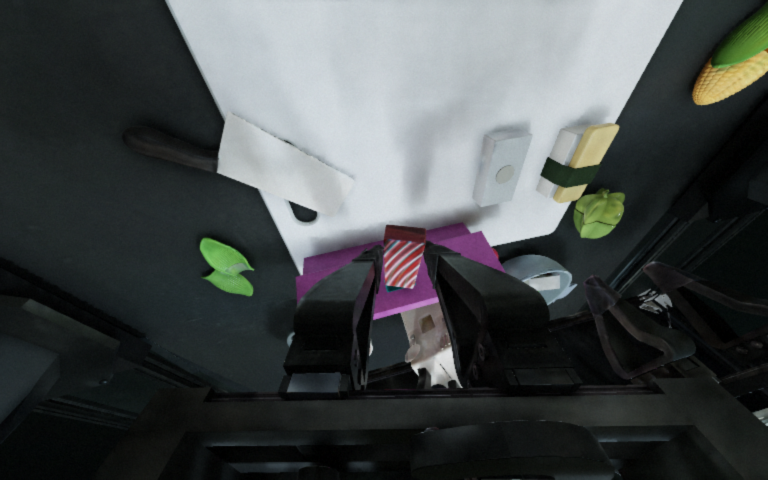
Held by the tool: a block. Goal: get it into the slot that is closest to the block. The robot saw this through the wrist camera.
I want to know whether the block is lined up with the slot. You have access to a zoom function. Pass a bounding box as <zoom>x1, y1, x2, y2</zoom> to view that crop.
<zoom>340, 210, 450, 320</zoom>
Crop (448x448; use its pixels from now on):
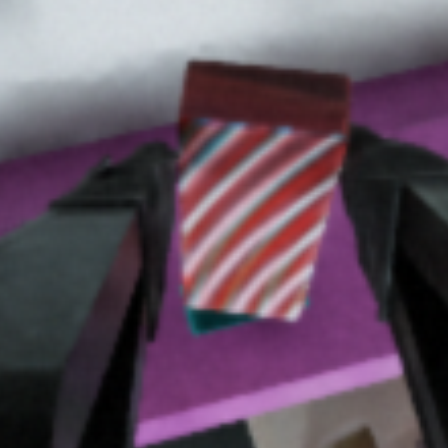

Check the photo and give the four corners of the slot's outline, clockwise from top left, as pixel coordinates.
(184, 285), (288, 258), (304, 304), (197, 333)

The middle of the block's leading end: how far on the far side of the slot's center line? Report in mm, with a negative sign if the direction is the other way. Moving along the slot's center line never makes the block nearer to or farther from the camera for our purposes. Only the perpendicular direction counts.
-5.1

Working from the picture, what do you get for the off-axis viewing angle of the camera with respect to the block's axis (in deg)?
22

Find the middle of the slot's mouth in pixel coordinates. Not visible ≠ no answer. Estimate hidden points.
(243, 295)

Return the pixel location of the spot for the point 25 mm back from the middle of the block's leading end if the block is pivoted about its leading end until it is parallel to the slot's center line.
(245, 241)

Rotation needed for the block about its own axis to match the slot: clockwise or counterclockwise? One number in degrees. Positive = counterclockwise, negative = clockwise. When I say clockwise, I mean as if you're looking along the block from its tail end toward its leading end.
+22

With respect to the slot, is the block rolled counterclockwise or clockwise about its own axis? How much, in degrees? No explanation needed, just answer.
22° clockwise

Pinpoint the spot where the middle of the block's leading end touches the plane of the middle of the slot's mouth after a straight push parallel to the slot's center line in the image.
(241, 316)

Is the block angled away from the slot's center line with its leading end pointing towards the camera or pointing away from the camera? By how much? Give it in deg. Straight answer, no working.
1° towards

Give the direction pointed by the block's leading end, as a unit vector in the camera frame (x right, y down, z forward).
[0.01, 0.53, 0.85]

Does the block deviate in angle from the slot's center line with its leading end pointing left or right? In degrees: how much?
1° left

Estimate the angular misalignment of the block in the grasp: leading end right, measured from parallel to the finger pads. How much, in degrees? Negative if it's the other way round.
-1

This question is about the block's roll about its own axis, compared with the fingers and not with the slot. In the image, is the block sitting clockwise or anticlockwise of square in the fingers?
clockwise

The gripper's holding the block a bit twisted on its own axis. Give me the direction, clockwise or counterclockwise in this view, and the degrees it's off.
Clockwise, 9°

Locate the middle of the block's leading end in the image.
(243, 290)
